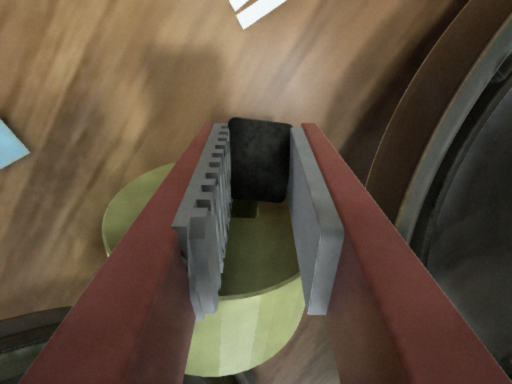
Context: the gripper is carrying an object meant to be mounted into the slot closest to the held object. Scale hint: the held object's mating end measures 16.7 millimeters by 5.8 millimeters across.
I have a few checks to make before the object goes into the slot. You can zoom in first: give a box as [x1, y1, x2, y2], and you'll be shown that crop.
[140, 60, 370, 290]
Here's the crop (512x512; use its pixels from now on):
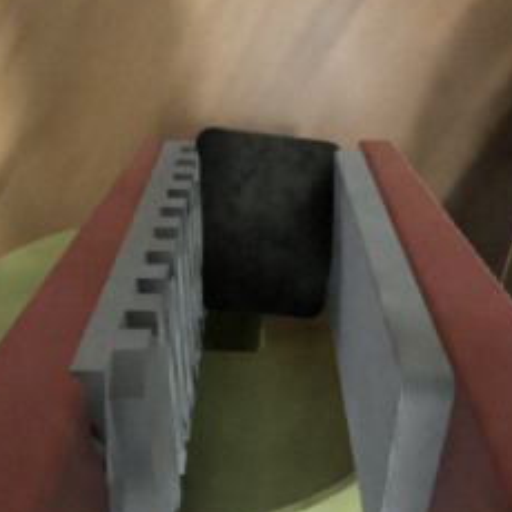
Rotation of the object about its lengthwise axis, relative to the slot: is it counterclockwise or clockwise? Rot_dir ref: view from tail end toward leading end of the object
Clockwise
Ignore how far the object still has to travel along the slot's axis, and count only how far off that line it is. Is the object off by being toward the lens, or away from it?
Toward the lens, 2.5 mm.
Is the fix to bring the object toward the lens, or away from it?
Away from the lens, 2.5 mm.
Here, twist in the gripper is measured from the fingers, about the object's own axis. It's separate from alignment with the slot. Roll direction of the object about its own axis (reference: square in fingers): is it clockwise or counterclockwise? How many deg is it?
Counterclockwise, 1°
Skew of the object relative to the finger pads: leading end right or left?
Left
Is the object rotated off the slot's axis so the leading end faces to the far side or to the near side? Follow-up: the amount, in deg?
Near side, 19°
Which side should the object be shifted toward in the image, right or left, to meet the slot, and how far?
Left, 9.5 mm
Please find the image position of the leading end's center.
[258, 314]
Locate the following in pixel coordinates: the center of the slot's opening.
[180, 323]
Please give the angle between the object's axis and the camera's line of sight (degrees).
73°
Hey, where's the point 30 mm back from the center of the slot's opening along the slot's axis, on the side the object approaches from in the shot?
[188, 83]
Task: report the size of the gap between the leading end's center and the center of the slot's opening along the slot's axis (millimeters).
4.0 mm
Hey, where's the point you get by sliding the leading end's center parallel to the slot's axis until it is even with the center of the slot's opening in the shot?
[255, 340]
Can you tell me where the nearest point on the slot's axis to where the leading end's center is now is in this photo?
[181, 297]
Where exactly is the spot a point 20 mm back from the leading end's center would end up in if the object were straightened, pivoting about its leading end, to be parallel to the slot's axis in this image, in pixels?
[276, 157]
